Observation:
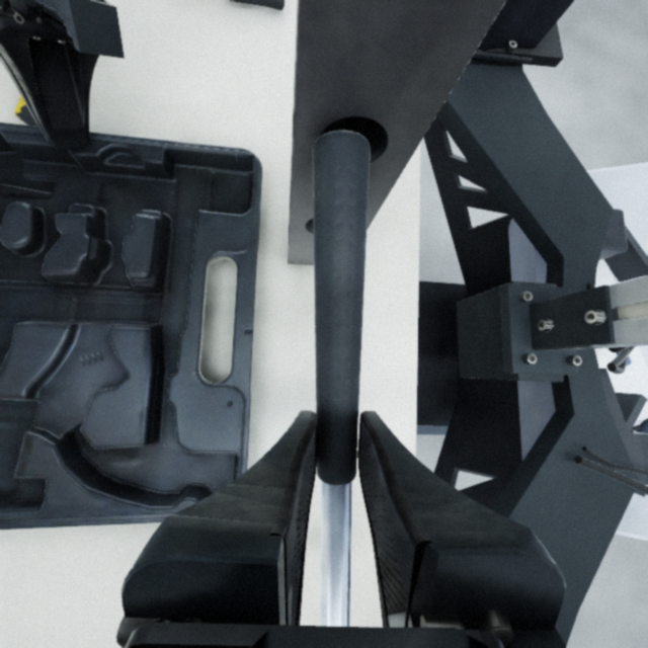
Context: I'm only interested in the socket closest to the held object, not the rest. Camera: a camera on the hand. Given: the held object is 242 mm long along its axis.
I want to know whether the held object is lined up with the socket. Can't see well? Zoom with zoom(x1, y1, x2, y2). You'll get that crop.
zoom(180, 100, 470, 390)
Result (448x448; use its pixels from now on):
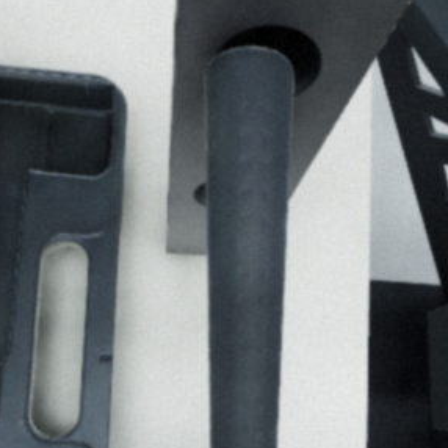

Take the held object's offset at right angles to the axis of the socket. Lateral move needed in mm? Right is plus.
4.6 mm

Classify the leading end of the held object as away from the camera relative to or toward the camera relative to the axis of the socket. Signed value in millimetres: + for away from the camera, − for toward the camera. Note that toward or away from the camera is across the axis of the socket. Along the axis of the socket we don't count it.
-2.9

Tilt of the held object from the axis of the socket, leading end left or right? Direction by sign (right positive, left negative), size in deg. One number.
1.1

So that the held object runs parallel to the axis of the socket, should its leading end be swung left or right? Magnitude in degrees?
left, 1.1°

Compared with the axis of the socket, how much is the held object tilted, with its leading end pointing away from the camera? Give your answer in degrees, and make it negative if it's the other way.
-9.9

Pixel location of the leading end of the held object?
(249, 69)

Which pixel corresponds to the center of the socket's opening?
(267, 69)

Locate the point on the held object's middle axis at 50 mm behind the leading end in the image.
(245, 269)

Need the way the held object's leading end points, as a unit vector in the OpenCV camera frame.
[0.02, -1.00, -0.03]

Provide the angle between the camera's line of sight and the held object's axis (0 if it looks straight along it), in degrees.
61.1°

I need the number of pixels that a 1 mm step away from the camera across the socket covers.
2.8

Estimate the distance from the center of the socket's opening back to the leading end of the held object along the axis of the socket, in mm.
2.1 mm

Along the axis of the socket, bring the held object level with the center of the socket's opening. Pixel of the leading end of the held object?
(249, 61)

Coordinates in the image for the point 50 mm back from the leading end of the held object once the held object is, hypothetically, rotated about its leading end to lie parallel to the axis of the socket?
(248, 261)
